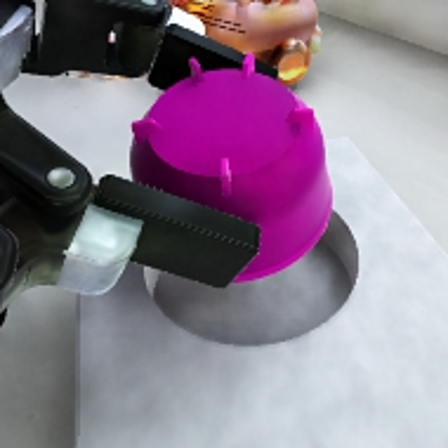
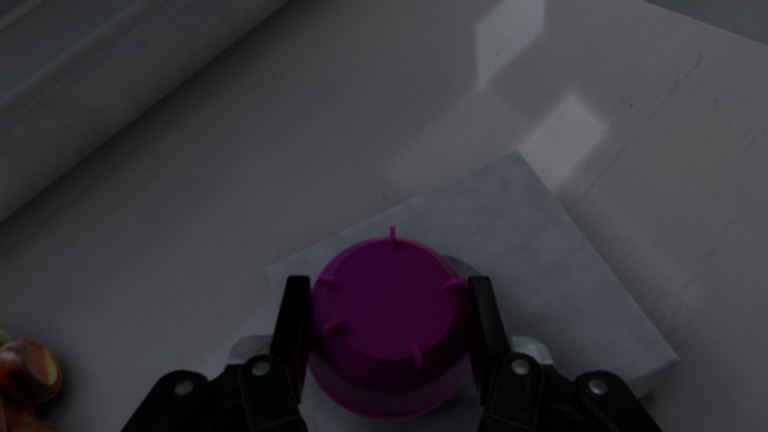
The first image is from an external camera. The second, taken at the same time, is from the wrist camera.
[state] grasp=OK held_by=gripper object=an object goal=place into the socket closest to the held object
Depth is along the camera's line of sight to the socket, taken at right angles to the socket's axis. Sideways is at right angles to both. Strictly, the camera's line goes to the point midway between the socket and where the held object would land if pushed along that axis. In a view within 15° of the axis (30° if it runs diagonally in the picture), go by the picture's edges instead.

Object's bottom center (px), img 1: [233, 192]
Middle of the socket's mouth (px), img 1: [251, 249]
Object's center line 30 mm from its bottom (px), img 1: [224, 121]
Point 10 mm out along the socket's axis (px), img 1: [250, 225]
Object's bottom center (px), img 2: [387, 332]
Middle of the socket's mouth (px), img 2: [419, 327]
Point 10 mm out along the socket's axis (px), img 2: [415, 317]
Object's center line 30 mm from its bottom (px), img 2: [391, 298]
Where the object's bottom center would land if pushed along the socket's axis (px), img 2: [394, 345]
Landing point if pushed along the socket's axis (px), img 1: [235, 225]
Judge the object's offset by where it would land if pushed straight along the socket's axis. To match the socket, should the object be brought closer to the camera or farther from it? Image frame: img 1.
Closer
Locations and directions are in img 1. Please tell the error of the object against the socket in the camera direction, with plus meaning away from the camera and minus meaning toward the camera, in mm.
+10.5 mm
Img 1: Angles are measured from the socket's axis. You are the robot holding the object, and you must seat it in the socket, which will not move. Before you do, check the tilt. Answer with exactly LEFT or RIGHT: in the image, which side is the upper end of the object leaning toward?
LEFT
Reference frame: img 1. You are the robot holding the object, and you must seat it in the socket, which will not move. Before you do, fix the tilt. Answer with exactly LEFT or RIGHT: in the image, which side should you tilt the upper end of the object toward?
RIGHT
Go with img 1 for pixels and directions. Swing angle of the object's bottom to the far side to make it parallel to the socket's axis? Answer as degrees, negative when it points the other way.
-12
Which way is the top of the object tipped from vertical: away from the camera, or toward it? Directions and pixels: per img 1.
toward
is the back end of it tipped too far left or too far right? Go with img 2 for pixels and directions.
right
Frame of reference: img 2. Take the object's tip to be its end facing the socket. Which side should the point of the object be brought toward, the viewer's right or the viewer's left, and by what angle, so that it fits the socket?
The viewer's right, 12°
